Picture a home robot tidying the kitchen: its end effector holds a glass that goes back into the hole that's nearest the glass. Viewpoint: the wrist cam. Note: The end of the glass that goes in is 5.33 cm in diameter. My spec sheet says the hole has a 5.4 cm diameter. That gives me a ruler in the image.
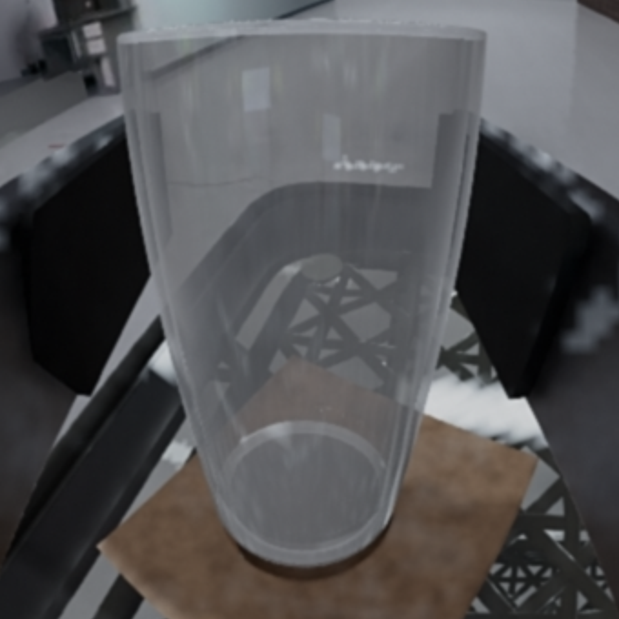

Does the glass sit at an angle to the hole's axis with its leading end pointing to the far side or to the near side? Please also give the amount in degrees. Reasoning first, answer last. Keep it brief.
If it were straight, the glass would be seen about 24° from end-on
It's seen about 31° from end-on
Its rear end leans 31 - 24 = 7° to the far side, so its leading end points to the near side
Answer: Near side, 7 degrees

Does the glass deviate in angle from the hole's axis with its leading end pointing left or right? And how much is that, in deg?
Left, 8 degrees
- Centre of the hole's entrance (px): (306, 499)
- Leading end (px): (304, 491)
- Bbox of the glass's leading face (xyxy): [216, 427, 393, 568]
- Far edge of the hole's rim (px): (286, 431)
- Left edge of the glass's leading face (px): (216, 505)
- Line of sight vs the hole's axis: 23 degrees
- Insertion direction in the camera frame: [0.13, 0.85, 0.51]
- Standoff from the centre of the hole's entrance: 7.0 mm
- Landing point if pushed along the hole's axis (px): (307, 499)
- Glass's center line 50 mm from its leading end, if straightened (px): (278, 401)
